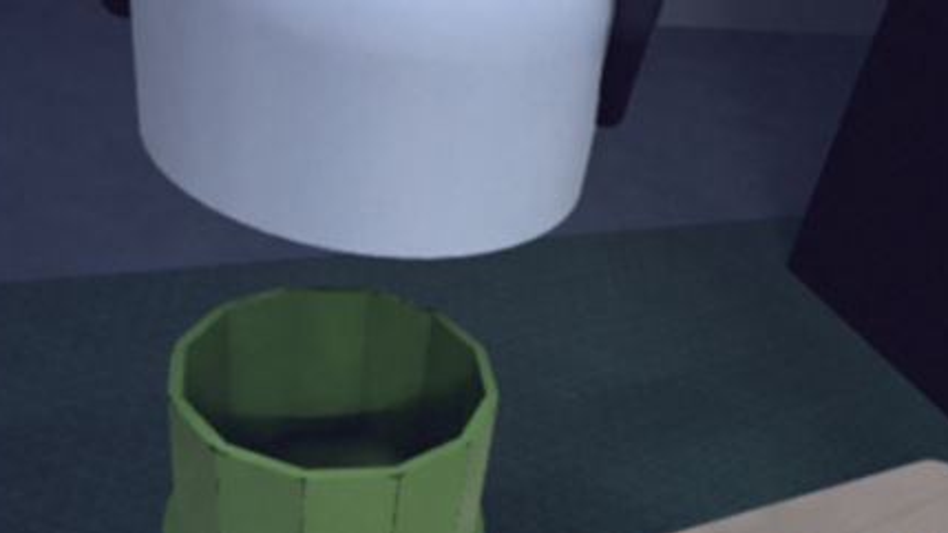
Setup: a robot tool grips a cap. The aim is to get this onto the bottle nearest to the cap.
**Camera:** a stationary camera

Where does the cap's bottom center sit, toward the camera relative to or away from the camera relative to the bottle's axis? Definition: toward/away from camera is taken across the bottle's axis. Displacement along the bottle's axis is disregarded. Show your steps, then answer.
Bottom at (376, 142), bottle at (340, 371)
Gap along the axis ≈ 29.6 mm
Pushed straight on, it lands at (360, 366)
Its miss has a component of 6.5 px away from the camera
Scale that way ≈ 5.12 px/mm
Offset = 6.5 / 5.12 = 1.3 mm
So: Away
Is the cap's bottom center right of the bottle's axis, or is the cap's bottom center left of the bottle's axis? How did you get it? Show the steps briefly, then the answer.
Bottom at (376, 142), bottle at (340, 371)
Gap along the axis ≈ 29.6 mm
Pushed straight on, it lands at (360, 366)
Its miss has a component of 19.1 px right
Scale that way ≈ 8.73 px/mm
Offset = 19.1 / 8.73 = 2.2 mm
So: Right
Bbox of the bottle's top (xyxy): [167, 285, 498, 480]
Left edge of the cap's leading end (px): (143, 111)
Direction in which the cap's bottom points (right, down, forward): [-0.25, 0.76, 0.61]
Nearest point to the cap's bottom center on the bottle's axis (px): (353, 144)
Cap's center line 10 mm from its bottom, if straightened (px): (382, 48)
